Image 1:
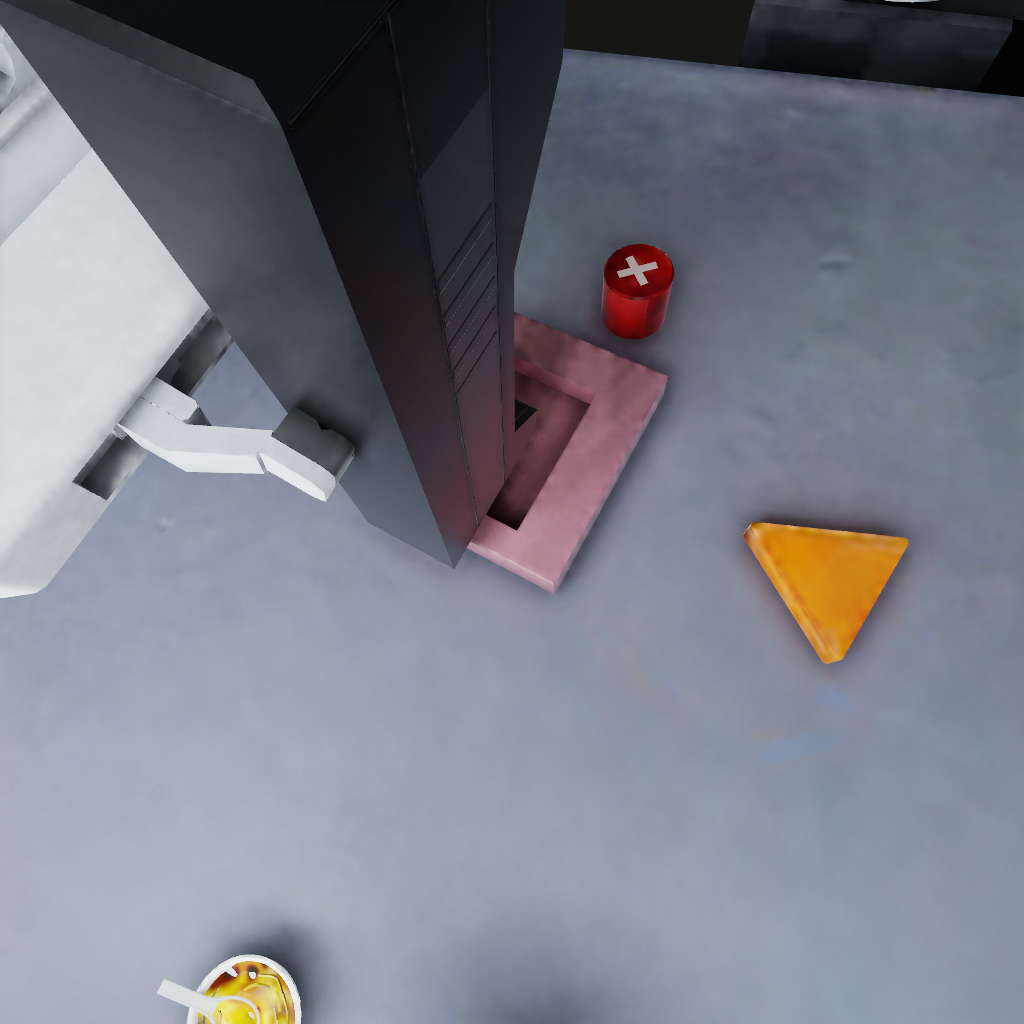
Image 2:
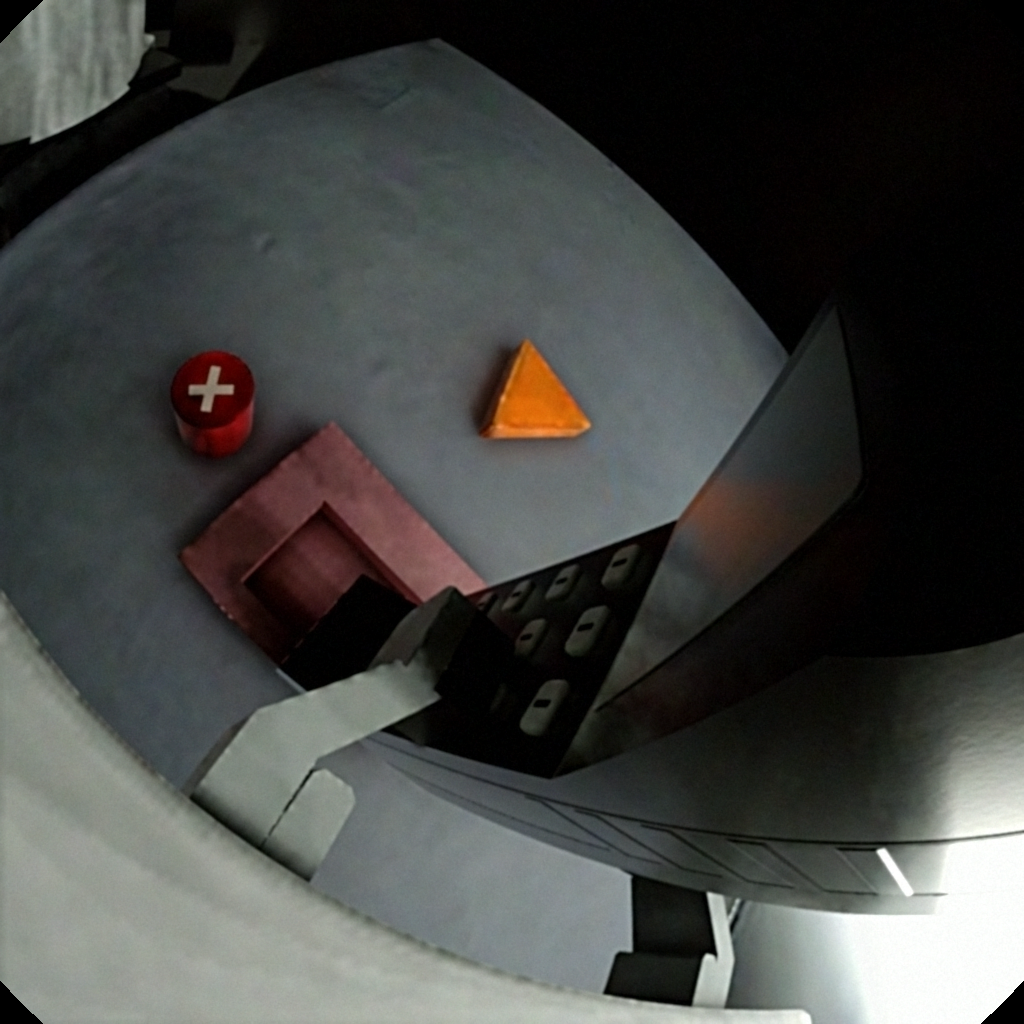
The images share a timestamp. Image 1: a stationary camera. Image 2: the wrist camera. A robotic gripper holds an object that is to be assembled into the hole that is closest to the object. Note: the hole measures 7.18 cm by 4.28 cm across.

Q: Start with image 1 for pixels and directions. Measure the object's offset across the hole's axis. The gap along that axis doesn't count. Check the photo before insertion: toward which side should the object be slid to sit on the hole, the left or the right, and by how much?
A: The right, 29.5 mm
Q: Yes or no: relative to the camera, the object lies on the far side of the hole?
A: No
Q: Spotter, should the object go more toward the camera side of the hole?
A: No
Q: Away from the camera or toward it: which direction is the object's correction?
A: Away from the camera.
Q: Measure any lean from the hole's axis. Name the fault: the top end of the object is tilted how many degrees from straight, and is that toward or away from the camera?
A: 3.1 degrees toward the camera
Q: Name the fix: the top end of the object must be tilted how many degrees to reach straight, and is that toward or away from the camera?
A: 3.1 degrees away from the camera
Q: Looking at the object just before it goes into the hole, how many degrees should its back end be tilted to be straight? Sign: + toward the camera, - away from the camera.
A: -3.1°
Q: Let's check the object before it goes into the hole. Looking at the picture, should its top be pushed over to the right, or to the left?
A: Left
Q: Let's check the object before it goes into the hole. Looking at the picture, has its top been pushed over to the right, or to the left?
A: Right
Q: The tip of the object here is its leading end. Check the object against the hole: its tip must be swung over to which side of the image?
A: Right
